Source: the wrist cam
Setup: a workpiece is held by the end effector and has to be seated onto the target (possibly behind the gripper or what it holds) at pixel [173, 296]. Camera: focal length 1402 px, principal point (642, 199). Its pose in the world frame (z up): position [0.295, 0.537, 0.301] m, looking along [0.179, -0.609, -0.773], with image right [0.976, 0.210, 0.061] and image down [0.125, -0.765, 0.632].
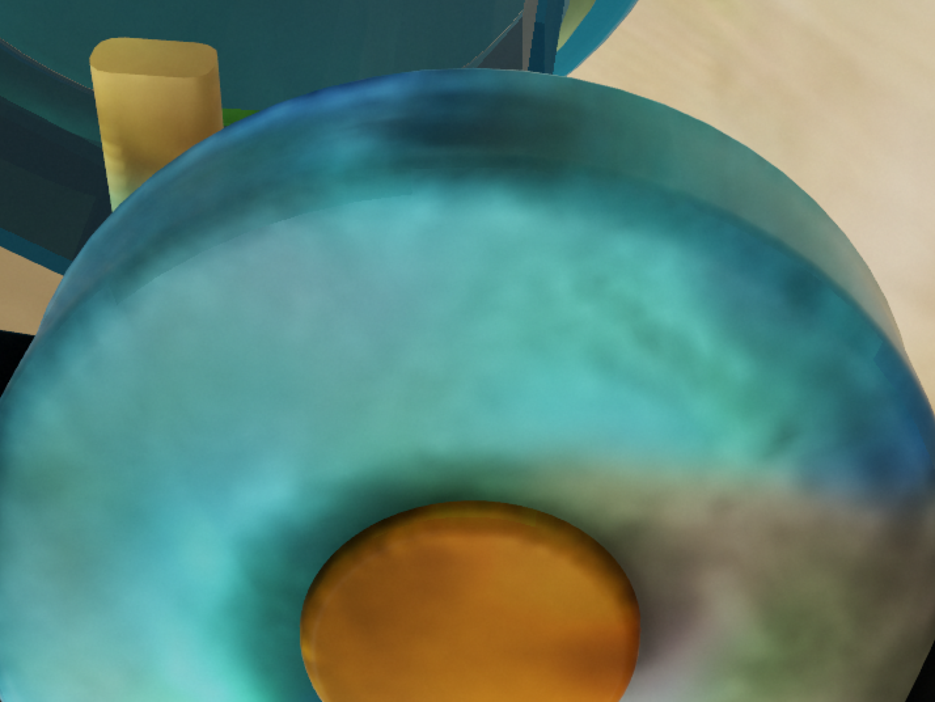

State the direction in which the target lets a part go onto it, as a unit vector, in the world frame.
[0.00, 0.00, -1.00]
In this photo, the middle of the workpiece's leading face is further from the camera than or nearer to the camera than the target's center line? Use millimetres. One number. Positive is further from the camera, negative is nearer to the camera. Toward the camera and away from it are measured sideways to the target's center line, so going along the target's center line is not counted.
0.4
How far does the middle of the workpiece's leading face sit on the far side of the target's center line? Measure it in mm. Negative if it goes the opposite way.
0.4
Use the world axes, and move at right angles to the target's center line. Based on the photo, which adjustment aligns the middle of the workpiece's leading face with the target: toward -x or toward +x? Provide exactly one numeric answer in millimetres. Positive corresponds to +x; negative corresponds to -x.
-26.3
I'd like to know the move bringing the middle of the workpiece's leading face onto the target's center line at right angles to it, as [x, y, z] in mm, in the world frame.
[-26.3, 1.3, 0.0]
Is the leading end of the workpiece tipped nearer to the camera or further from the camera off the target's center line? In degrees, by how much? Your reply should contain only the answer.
further, 13 degrees
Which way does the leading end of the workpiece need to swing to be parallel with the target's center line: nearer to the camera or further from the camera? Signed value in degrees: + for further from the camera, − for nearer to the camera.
-13
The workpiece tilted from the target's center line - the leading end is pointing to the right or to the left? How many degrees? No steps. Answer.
right, 2 degrees
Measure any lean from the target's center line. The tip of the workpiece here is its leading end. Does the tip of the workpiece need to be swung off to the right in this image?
No.
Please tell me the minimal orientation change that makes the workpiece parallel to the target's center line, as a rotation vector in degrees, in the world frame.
[13, 1, 0]
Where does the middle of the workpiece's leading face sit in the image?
(481, 470)
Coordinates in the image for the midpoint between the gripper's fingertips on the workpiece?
(476, 483)
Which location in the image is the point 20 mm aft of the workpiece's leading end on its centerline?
(476, 654)
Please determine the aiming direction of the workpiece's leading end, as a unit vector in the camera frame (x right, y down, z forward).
[-0.09, -0.44, 0.89]
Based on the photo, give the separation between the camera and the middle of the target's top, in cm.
12.4 cm
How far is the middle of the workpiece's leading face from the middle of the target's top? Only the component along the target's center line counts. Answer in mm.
14.4 mm
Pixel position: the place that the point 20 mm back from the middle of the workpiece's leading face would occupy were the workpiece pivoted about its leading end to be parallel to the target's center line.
(472, 698)
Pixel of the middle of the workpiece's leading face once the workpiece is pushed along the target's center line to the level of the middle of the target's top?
(485, 340)
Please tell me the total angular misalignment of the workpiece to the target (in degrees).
13 degrees
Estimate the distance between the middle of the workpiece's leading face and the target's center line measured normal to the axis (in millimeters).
26.4 mm
